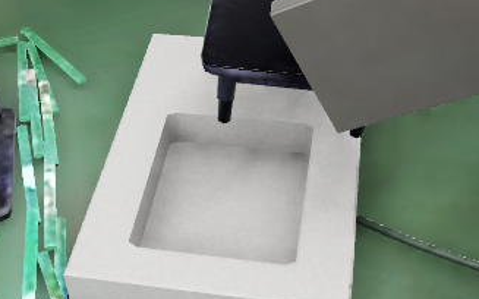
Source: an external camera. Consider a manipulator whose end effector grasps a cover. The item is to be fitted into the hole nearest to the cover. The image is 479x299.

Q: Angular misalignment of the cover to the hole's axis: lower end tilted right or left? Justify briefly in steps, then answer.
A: Lower end at [293, 73]
10 mm back along its center line: [298, 38]
If it were straight, that would be at [295, 38]
The difference has a component of 3.5 px right
At about 4.54 px/mm, that's 3.5 / 4.54 = 0.8 mm
Its top leans asin(0.8 / 10) = 5° that way, so its lower end points left
Final answer: Left

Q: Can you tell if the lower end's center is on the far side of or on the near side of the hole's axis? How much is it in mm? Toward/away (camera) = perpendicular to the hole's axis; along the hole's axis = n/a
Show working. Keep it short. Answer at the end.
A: Lower end at [293, 73], hole at [226, 181]
Gap along the axis ≈ 22.9 mm
Pushed straight in, it lands at [290, 145]
Its miss has a component of 36.5 px to the far side
Scale that way ≈ 2.86 px/mm
Offset = 36.5 / 2.86 = 12.8 mm
Final answer: Far side, 12.8 mm

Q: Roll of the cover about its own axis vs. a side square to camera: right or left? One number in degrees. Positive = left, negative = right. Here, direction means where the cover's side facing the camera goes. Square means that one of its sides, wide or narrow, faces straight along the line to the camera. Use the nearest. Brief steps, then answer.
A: Across its lower end, its midline runs from [225, 66] to [362, 80]
Square to the camera, that would run from [226, 64] to [362, 82]
So it's rolled about 3° right
Final answer: -3

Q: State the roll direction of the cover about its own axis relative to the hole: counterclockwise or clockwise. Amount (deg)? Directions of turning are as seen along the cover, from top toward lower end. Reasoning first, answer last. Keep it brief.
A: Across its lower end, its midline runs from [225, 66] to [362, 80]
Matched to the hole, that would run from [226, 64] to [362, 82]
So it's rolled about 3° counterclockwise
Final answer: Counterclockwise, 3°
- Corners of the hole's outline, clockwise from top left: [168, 111], [314, 124], [296, 266], [126, 246]
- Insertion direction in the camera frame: [0.06, 0.72, 0.69]
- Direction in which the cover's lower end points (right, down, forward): [-0.01, 0.71, 0.71]
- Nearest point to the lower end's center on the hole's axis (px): [223, 109]
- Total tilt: 4°
